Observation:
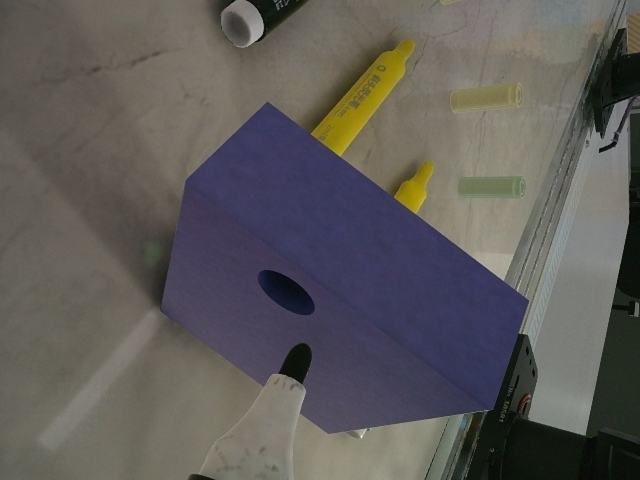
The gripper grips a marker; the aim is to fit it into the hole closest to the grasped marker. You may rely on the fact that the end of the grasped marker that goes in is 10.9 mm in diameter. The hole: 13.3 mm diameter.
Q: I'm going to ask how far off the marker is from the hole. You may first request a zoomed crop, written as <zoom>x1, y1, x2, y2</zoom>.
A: <zoom>80, 130, 430, 480</zoom>
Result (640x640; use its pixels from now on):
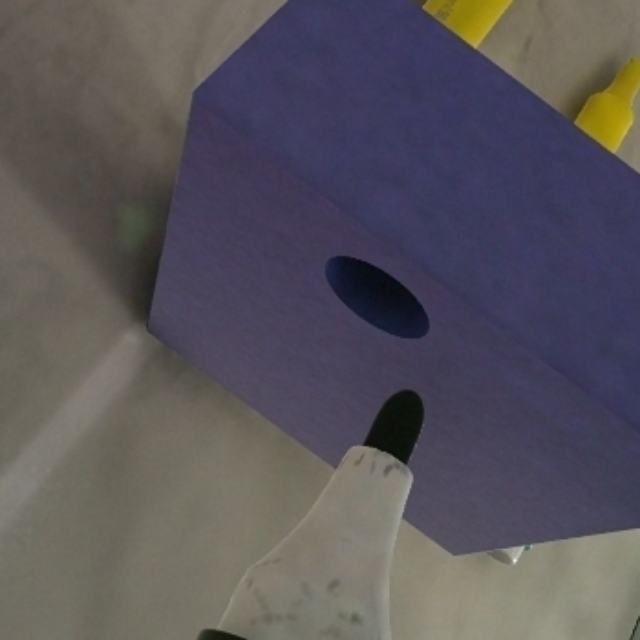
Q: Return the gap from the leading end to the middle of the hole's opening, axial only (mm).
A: 8
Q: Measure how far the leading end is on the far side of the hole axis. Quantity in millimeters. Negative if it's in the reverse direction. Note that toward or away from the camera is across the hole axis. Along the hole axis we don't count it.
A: -5
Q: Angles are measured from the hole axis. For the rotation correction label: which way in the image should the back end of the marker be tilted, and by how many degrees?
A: Left, 7°
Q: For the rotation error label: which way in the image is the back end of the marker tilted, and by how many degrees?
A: Right, 7°
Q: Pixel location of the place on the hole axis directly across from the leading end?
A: [334, 358]
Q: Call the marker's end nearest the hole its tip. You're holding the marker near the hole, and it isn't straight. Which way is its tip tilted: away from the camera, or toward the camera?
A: away
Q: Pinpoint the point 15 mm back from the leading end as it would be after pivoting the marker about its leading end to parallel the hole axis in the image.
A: [326, 530]
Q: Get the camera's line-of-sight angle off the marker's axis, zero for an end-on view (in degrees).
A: 66
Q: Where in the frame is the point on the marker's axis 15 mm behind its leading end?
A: [347, 539]
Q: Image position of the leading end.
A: [413, 391]
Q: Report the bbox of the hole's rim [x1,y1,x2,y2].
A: [324, 256, 429, 338]
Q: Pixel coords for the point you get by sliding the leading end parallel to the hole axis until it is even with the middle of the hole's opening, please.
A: [453, 327]
